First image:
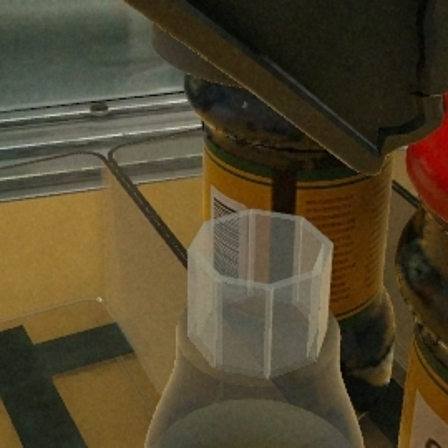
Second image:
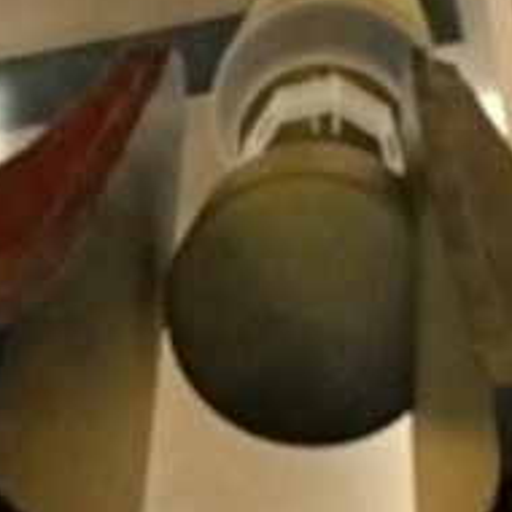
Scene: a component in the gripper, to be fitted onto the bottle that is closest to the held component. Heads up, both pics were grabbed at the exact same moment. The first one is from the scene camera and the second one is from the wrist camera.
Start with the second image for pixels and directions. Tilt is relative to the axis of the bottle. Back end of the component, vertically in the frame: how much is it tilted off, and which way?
4°, up
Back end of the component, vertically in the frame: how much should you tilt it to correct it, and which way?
4°, down
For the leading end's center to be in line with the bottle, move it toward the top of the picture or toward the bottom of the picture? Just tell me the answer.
up
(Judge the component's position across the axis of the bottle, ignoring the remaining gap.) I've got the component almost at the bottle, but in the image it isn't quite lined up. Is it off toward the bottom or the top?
bottom
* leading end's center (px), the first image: (254, 48)
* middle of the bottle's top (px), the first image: (261, 247)
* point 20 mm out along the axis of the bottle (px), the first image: (264, 124)
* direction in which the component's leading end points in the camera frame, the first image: [-0.09, 0.89, 0.45]
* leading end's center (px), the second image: (315, 268)
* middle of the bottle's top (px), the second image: (322, 179)
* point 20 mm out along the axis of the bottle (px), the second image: (317, 223)
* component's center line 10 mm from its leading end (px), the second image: (312, 292)
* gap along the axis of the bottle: 0.0312 m
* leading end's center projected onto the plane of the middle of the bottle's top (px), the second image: (322, 192)
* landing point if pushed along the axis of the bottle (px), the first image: (249, 248)
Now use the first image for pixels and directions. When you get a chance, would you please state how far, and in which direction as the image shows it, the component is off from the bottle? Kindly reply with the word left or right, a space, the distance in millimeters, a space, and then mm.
left 1.6 mm
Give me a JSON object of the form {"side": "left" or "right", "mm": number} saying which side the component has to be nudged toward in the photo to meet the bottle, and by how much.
{"side": "right", "mm": 1.6}
